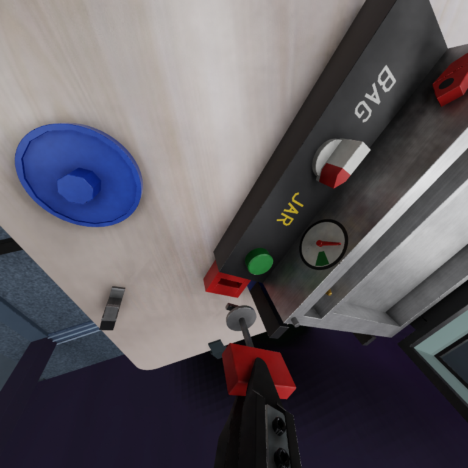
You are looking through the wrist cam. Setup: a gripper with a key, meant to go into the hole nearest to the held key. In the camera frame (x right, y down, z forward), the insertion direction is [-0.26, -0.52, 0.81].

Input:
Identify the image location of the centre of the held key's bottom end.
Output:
[237, 306]

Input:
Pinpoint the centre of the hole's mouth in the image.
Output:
[230, 283]

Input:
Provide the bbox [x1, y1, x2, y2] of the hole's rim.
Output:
[217, 278, 242, 288]

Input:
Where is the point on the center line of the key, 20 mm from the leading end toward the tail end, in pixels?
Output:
[243, 324]

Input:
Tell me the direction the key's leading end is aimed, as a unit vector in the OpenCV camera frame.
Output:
[-0.22, -0.38, 0.90]

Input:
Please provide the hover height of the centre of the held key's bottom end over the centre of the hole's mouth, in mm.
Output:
34

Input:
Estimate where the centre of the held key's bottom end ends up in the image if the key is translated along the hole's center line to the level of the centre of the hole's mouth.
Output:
[228, 280]

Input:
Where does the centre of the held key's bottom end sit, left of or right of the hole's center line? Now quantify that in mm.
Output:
1 mm left

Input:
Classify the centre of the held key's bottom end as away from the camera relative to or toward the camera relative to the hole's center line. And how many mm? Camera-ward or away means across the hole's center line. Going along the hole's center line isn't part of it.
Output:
6 mm toward

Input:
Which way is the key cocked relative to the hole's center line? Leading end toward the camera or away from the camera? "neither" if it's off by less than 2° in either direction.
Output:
Away

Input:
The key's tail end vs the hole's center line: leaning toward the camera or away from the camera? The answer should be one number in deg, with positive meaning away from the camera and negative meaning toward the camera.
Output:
-10

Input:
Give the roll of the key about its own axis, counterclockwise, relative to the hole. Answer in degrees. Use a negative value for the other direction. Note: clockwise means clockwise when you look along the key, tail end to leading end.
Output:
-1

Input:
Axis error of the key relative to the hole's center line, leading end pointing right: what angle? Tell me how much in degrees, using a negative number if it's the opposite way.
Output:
0

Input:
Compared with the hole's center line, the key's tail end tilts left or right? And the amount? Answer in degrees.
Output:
0°
